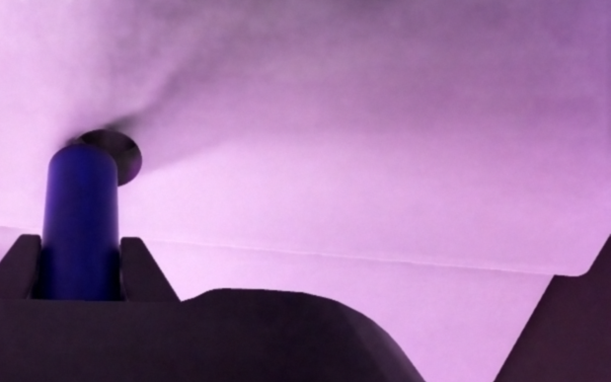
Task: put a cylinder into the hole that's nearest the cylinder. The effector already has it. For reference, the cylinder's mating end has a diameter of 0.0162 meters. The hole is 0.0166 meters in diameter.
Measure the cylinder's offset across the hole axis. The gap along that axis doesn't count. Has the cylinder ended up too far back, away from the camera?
Yes
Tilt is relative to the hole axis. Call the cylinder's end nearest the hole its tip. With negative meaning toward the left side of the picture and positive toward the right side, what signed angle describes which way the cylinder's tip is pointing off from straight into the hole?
-5°
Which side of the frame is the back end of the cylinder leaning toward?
Right
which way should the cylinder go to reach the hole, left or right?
right
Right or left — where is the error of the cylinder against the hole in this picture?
Left
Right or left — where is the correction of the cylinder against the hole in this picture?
Right
